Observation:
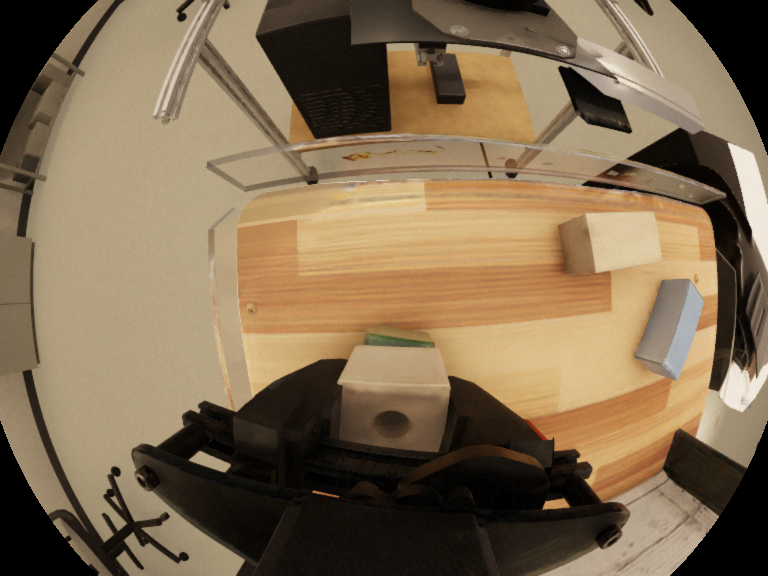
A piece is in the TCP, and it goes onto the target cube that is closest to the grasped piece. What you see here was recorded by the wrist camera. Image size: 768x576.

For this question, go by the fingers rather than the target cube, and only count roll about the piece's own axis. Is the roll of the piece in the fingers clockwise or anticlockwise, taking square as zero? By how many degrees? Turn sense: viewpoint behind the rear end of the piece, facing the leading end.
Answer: 6° anticlockwise
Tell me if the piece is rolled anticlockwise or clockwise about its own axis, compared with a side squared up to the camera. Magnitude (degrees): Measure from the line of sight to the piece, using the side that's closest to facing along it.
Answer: 2° anticlockwise
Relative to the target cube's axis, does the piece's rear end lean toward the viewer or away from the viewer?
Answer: away
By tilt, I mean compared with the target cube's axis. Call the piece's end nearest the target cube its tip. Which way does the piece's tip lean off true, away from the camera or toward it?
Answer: Toward
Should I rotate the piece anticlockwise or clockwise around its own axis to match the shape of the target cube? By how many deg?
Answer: 6° clockwise
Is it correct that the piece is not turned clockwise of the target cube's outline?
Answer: Yes
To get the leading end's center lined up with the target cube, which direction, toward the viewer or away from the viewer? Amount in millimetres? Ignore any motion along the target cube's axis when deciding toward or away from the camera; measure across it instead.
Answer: 0.1 mm toward
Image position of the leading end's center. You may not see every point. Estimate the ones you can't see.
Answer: [395, 381]
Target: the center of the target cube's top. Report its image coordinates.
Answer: [395, 372]
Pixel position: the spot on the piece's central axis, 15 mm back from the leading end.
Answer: [393, 403]
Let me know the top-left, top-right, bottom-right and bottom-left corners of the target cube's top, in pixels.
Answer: [365, 332], [435, 342], [423, 408], [356, 398]
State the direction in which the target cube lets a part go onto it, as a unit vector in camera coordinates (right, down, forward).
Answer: [0.05, 0.00, 1.00]
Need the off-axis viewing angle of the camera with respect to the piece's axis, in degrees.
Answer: 28
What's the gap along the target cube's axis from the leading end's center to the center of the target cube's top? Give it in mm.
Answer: 11.5 mm
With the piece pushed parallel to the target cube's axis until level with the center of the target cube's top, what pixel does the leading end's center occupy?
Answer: [396, 372]
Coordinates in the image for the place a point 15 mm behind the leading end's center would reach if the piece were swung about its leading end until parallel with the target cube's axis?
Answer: [395, 396]
